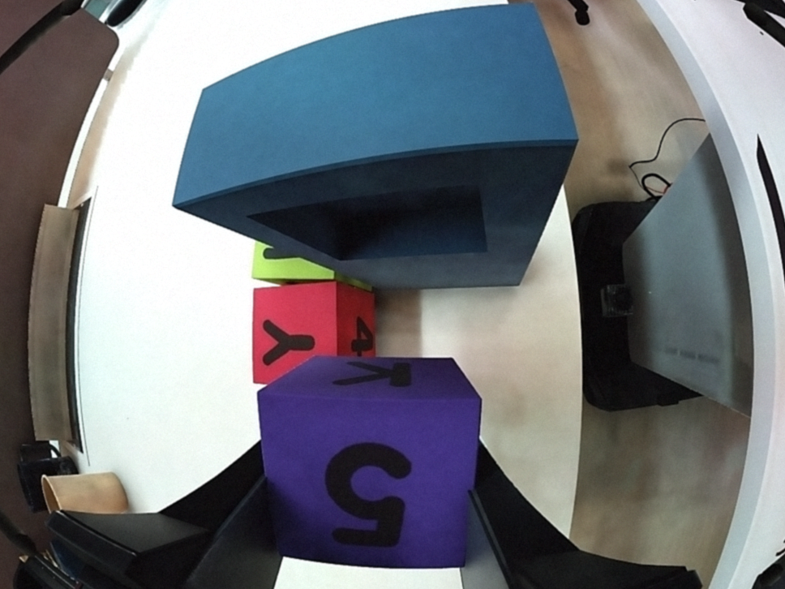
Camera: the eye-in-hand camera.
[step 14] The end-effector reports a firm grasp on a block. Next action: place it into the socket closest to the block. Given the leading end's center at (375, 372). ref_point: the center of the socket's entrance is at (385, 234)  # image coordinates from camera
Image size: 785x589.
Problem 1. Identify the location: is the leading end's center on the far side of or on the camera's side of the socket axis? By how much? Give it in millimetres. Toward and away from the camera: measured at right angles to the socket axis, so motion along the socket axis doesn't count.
far side, 11 mm
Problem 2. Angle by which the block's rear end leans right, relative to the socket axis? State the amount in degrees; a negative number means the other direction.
0.3
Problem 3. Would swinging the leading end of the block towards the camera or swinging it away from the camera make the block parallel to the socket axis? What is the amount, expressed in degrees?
away, 6.6°
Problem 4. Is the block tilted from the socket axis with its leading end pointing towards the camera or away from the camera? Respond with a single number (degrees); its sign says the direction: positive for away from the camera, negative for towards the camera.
-6.6
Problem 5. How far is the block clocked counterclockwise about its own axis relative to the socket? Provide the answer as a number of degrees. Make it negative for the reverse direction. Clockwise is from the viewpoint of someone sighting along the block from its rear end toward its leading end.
-14.6
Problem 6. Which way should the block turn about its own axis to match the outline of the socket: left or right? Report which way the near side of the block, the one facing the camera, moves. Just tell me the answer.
left
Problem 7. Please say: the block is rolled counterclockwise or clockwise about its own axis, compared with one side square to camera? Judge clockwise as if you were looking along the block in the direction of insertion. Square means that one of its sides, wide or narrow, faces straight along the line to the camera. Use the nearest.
counterclockwise
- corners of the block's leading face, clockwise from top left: (255, 390), (314, 354), (453, 357), (482, 398)
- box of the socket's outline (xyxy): [244, 184, 487, 260]
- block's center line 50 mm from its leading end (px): (377, 516)
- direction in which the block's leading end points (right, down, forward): [0.00, -1.00, 0.01]
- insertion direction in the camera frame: [0.01, -0.99, 0.13]
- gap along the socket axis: 36 mm
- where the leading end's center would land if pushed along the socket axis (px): (377, 245)
